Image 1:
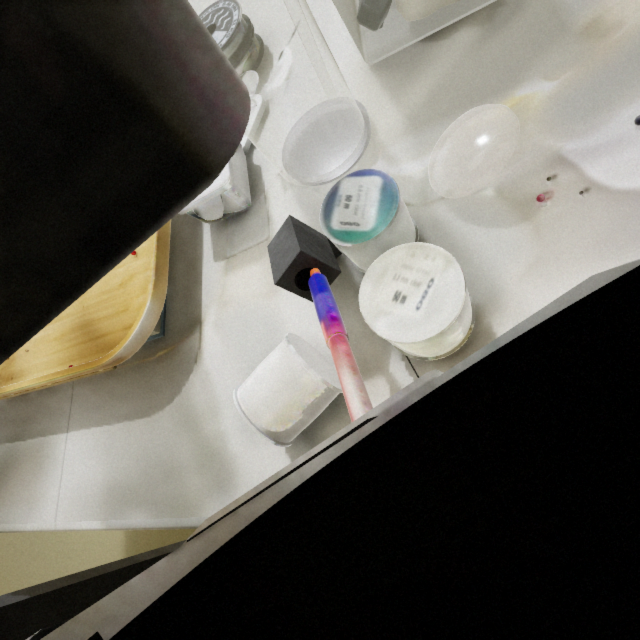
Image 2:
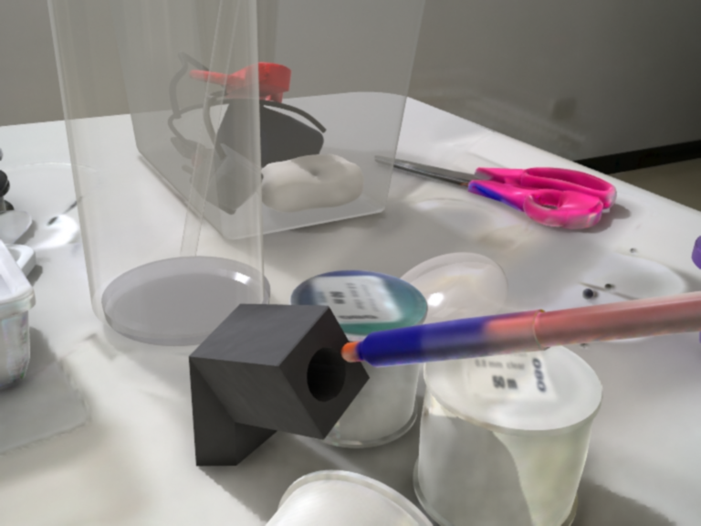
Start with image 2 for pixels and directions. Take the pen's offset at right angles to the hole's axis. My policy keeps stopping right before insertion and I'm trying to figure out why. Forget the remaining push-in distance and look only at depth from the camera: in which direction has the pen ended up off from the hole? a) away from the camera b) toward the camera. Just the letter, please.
a
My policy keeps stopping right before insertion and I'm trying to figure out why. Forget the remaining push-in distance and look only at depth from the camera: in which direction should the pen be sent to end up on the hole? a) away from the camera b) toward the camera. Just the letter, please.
b
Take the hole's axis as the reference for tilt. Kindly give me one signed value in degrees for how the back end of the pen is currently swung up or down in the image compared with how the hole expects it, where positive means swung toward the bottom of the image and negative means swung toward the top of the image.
-8°
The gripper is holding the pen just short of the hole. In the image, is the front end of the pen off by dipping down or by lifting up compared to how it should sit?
down
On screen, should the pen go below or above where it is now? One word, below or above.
below
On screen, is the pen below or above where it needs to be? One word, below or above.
above
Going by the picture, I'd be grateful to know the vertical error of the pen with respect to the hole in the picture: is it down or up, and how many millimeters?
Up, 6.6 mm
